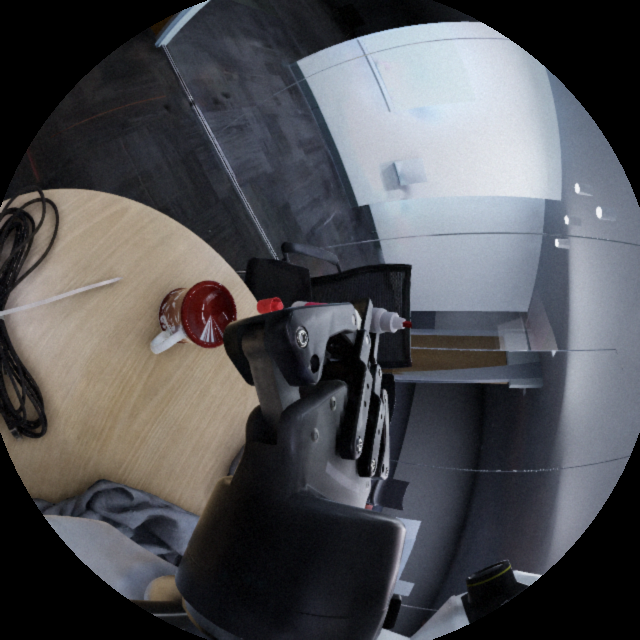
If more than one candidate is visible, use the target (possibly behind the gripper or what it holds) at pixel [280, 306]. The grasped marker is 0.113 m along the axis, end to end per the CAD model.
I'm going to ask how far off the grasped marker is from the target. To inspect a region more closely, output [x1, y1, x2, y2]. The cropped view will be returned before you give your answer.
[230, 260, 330, 360]
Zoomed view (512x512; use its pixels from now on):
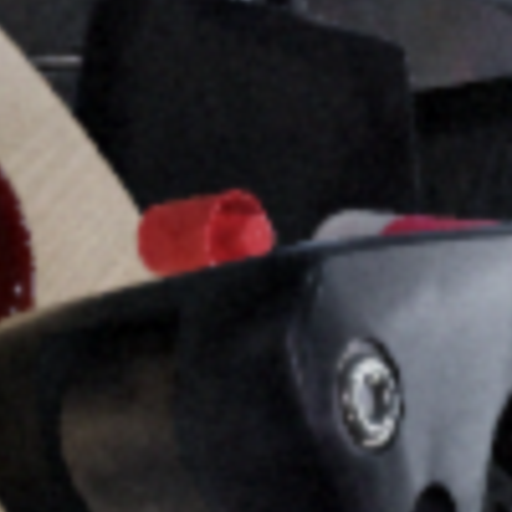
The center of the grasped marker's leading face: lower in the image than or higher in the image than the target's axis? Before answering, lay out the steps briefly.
Leading end at (345, 261), target at (259, 237)
Gap along the axis ≈ 25.5 mm
Pushed straight on, it lands at (240, 264)
Its miss has a component of 26.8 px down in the image
Scale that way ≈ 5.12 px/mm
Offset = 26.8 / 5.12 = 5.2 mm
Answer: Lower
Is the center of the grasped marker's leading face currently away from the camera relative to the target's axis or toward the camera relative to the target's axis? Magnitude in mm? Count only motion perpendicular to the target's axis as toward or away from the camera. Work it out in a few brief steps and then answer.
Leading end at (345, 261), target at (259, 237)
Gap along the axis ≈ 25.5 mm
Pushed straight on, it lands at (240, 264)
Its miss has a component of 20.8 px toward the camera
Scale that way ≈ 3.35 px/mm
Offset = 20.8 / 3.35 = 6.2 mm
Answer: Toward, 6.2 mm
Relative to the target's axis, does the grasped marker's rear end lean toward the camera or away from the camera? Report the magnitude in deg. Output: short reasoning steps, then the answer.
If it were straight, the grasped marker would be seen about 53° from end-on
It's seen about 38° from end-on
Its rear end leans 53 - 38 = 15° toward the camera, so its leading end points away from the camera
Answer: Toward, 15 degrees
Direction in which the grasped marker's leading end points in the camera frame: [-0.68, -0.10, 0.72]
